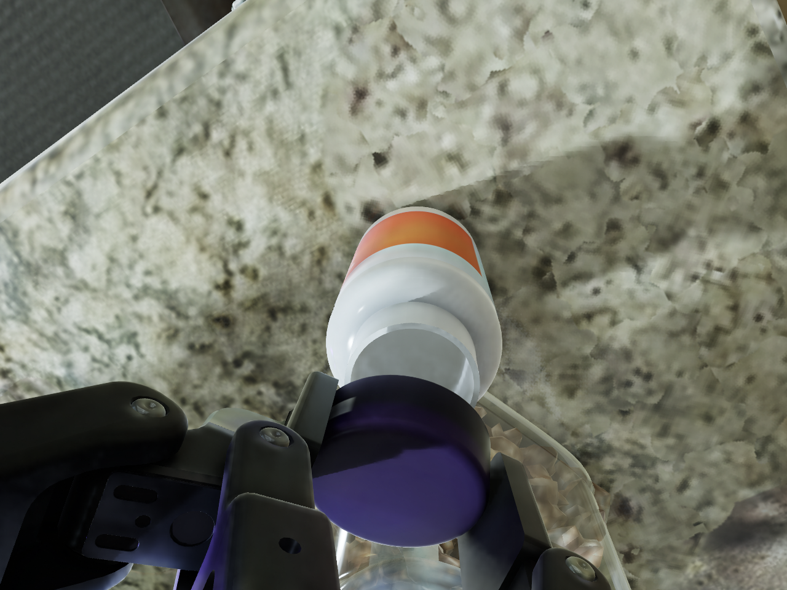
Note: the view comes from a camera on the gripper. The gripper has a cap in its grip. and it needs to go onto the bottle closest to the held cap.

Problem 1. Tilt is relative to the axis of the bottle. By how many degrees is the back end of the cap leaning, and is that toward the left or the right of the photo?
5°, toward the left.
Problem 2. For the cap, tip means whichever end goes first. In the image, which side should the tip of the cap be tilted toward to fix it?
Left
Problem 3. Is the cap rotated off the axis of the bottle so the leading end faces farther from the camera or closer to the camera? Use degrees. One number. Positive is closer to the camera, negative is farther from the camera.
15
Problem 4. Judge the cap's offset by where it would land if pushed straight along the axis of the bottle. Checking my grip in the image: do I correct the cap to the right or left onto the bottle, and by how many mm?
Right, 2 mm
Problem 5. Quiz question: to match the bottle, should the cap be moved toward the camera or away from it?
Toward it
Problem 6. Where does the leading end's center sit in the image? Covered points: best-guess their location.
(402, 439)
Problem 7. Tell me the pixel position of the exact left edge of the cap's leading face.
(316, 428)
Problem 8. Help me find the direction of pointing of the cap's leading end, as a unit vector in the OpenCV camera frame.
[0.15, -0.56, 0.82]
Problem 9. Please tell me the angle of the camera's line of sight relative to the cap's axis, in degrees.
48
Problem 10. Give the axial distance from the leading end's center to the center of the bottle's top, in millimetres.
17
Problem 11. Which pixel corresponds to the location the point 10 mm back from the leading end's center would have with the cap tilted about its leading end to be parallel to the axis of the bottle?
(400, 465)
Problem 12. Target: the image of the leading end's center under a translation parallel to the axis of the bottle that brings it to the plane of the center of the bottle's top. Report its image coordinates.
(404, 402)
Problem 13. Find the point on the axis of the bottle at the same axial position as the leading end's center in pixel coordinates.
(410, 421)
